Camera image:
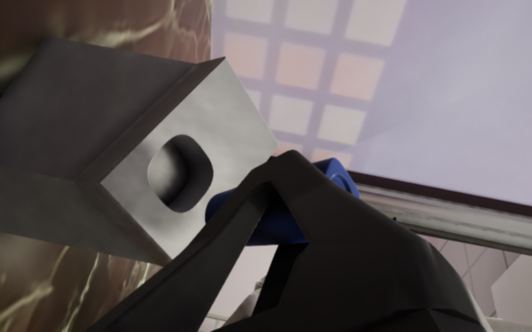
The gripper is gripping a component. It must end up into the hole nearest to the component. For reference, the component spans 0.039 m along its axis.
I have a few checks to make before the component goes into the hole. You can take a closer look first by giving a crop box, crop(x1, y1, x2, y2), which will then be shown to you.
crop(80, 32, 380, 332)
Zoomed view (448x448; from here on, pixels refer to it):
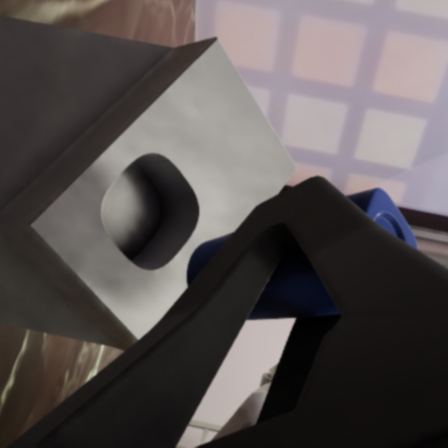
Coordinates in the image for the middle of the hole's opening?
(153, 211)
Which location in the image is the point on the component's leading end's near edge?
(185, 278)
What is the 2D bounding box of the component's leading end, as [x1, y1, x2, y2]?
[185, 240, 243, 322]
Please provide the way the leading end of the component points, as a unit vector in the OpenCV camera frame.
[-0.76, 0.22, 0.61]
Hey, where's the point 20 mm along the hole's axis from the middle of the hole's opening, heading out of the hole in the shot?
(216, 213)
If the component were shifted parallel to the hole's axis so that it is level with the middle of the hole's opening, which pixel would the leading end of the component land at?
(173, 274)
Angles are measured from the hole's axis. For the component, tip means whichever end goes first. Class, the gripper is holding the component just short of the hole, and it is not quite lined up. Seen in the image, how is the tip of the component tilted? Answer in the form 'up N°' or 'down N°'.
down 14°
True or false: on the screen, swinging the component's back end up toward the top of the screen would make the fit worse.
True
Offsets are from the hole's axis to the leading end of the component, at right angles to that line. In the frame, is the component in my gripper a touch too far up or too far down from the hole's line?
down
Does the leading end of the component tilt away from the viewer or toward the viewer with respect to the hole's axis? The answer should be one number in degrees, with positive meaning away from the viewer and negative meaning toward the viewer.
-4
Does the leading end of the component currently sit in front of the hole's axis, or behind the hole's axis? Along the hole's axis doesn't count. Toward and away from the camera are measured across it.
Behind
